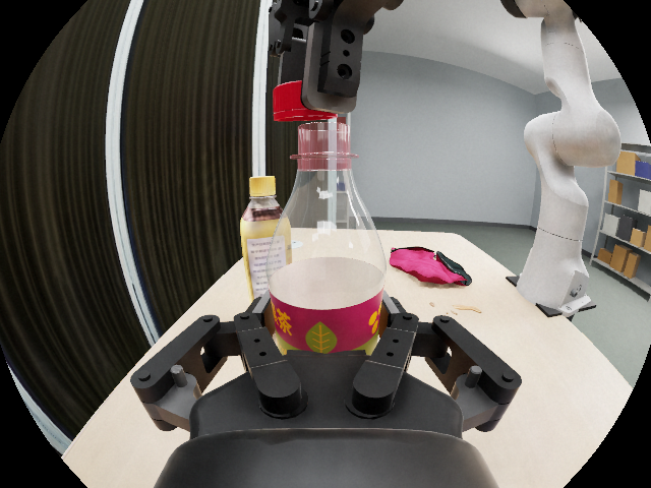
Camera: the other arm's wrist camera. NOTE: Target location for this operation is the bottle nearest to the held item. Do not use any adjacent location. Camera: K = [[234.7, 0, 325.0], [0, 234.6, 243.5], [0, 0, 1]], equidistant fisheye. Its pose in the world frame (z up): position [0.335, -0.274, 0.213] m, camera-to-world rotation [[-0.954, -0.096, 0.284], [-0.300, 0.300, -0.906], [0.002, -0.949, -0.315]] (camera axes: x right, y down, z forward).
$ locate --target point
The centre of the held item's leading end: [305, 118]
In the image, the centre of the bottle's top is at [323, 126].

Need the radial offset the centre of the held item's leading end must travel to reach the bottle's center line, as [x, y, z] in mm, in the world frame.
[-6.7, -6.6, 0.0]
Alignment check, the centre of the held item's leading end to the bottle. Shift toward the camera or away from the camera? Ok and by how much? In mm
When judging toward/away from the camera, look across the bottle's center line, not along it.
Unclear from this view: somewhere between 3.0 mm toward and 9.0 mm away. A closer look or another angle would help.
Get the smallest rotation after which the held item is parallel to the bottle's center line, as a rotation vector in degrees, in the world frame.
[8, 1, 0]
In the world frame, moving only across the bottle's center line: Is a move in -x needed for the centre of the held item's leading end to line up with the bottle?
yes
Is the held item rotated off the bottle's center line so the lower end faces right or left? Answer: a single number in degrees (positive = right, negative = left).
2
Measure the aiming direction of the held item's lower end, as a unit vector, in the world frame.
[0.02, -0.14, -0.99]
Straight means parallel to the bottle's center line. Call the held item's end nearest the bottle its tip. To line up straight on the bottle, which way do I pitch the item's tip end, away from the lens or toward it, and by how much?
Toward the lens, 8°
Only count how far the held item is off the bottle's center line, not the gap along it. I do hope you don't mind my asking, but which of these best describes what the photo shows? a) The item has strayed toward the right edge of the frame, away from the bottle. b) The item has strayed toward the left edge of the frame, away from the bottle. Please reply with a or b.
b
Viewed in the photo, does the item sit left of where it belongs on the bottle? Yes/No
Yes
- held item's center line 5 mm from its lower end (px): [305, 108]
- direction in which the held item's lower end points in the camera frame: [0.02, 0.90, 0.44]
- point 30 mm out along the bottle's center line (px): [324, 70]
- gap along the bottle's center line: 3.2 mm
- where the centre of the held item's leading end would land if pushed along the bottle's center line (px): [305, 125]
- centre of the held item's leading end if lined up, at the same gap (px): [323, 120]
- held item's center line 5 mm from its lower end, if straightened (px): [305, 108]
